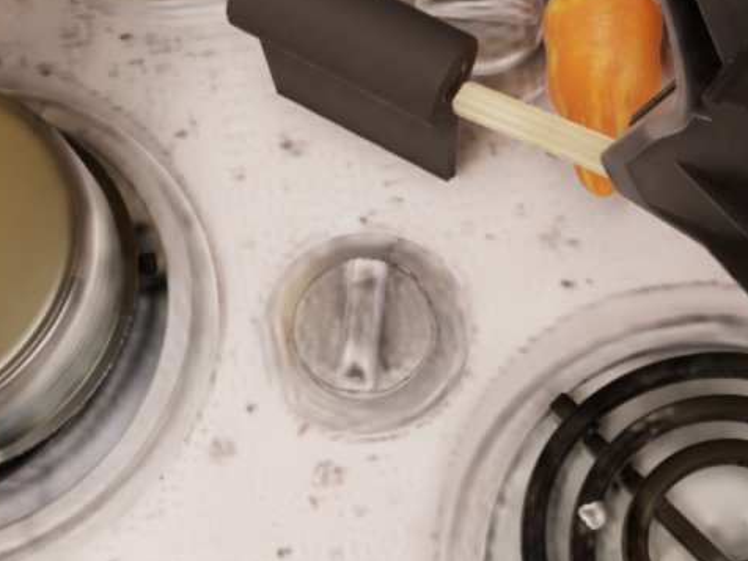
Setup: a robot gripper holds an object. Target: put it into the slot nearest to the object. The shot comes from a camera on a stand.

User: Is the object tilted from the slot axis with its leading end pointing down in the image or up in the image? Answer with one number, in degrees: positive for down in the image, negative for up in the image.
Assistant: 4
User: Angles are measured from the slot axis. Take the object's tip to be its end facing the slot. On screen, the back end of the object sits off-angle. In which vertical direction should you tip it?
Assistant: Down
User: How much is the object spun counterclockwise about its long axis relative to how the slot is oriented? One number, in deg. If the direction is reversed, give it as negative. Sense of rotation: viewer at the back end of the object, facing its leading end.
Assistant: -1
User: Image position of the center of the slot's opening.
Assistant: (454, 82)
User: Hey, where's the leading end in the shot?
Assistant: (459, 95)
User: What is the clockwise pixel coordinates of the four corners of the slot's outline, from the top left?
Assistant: (464, 63), (464, 71), (444, 102), (444, 94)
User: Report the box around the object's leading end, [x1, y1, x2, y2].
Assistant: [449, 78, 468, 112]
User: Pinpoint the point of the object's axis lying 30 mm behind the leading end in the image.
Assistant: (575, 143)
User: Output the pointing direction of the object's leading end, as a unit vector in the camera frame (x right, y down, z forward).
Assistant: [-0.84, -0.39, 0.37]
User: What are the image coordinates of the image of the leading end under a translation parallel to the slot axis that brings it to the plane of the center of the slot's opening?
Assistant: (449, 90)
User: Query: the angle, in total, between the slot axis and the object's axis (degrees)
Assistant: 10 degrees
